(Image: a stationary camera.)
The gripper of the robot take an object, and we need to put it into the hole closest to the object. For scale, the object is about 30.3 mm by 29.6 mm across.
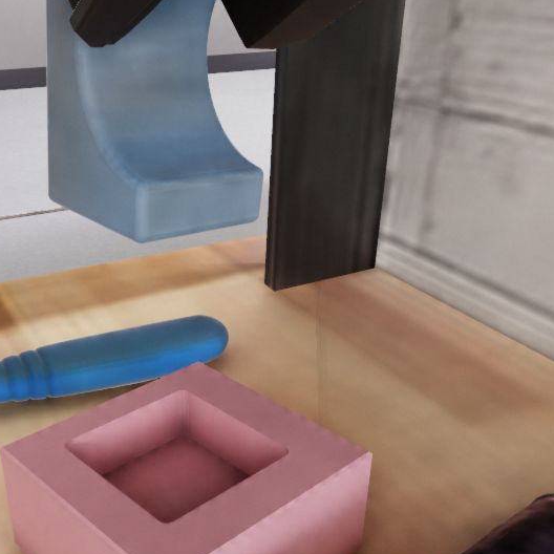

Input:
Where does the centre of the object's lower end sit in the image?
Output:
(153, 212)
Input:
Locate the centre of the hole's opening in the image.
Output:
(175, 448)
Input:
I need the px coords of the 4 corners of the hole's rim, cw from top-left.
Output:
(60, 444), (183, 388), (292, 451), (165, 526)
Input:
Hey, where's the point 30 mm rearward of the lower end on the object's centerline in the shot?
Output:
(161, 45)
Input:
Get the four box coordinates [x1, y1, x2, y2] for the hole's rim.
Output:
[60, 388, 292, 526]
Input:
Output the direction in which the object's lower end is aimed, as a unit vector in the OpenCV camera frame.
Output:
[-0.08, 0.88, 0.46]
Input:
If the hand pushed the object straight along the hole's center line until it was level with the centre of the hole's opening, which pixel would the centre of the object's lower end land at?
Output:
(160, 405)
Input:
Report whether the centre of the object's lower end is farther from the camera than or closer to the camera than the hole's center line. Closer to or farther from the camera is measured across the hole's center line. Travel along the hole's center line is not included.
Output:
farther
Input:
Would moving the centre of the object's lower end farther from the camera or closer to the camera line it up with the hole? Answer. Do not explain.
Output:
closer
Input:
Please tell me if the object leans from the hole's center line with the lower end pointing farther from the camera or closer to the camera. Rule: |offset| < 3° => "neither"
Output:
neither
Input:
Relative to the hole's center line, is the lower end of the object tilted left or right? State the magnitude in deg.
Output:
left, 5°
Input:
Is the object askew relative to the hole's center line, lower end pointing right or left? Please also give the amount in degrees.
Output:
left, 5°
